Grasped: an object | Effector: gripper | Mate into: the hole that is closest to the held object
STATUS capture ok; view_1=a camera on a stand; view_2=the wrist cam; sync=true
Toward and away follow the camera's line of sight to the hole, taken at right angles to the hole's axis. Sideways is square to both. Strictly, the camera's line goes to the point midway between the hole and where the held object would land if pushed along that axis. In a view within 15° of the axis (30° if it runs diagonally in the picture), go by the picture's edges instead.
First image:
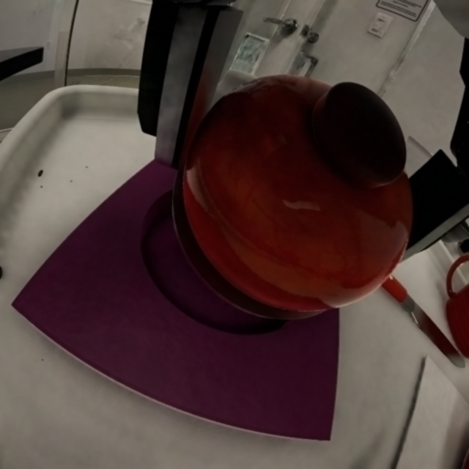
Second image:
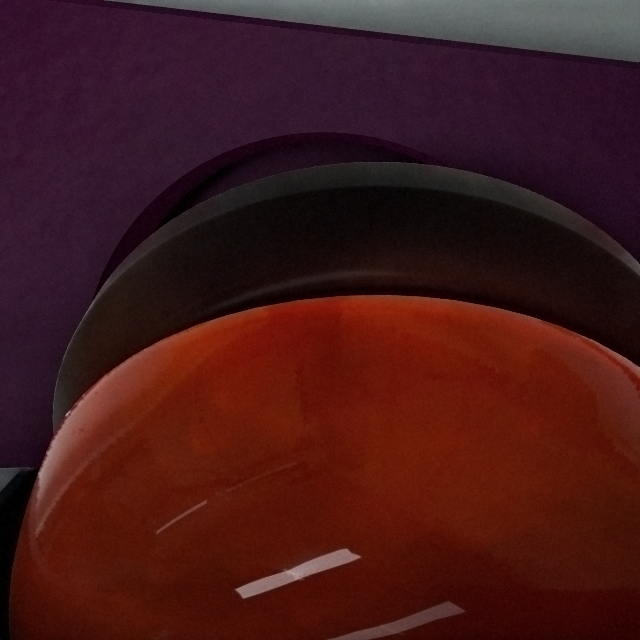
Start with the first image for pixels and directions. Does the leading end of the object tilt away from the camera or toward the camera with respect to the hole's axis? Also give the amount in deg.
Away, 24°
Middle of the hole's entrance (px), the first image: (236, 242)
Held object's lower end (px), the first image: (281, 209)
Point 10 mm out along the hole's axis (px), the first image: (246, 225)
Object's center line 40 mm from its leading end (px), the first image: (359, 138)
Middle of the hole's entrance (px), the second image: (321, 384)
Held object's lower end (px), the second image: (371, 444)
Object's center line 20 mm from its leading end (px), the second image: (371, 595)
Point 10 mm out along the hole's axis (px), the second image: (317, 404)
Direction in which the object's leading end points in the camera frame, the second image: [0.06, -0.58, 0.81]
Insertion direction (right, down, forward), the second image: [0.07, -0.18, 0.98]
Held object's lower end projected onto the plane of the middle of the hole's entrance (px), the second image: (370, 390)
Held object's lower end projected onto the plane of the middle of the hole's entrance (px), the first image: (253, 250)
